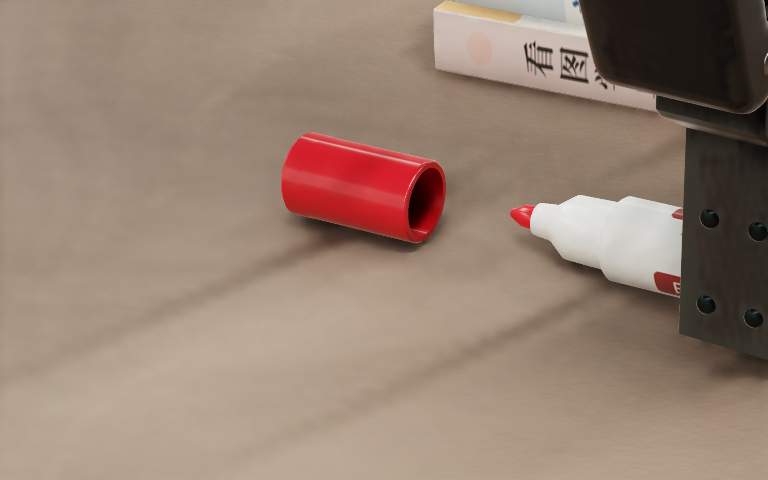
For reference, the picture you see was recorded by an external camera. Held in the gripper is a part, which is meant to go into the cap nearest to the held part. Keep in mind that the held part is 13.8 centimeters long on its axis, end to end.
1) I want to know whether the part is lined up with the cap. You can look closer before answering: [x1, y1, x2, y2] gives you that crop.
[390, 40, 680, 330]
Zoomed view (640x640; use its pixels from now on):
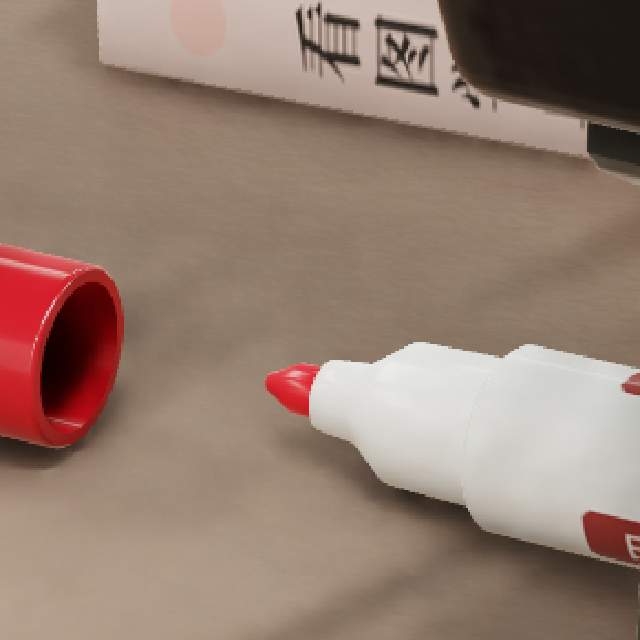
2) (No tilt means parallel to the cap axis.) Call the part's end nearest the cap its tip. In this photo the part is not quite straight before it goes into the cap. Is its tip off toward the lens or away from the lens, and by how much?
Away from the lens, 3.9°
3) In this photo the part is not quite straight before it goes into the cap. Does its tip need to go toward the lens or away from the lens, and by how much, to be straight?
Toward the lens, 3.9°
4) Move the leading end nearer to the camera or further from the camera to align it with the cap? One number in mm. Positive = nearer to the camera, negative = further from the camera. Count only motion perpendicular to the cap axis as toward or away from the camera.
8.1
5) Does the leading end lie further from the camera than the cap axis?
yes
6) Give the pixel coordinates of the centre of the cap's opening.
(79, 357)
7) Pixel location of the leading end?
(269, 381)
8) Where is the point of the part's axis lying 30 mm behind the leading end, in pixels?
(567, 452)
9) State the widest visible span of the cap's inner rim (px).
155 px
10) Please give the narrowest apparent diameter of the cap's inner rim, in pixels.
70 px
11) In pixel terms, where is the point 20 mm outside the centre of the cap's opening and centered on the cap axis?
(278, 404)
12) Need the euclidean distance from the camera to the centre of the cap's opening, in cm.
46.4 cm
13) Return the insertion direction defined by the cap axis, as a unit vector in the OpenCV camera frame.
[-0.86, -0.21, 0.47]
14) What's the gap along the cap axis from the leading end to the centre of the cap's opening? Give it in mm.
14.9 mm
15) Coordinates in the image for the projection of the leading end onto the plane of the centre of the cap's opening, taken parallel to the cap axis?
(123, 347)
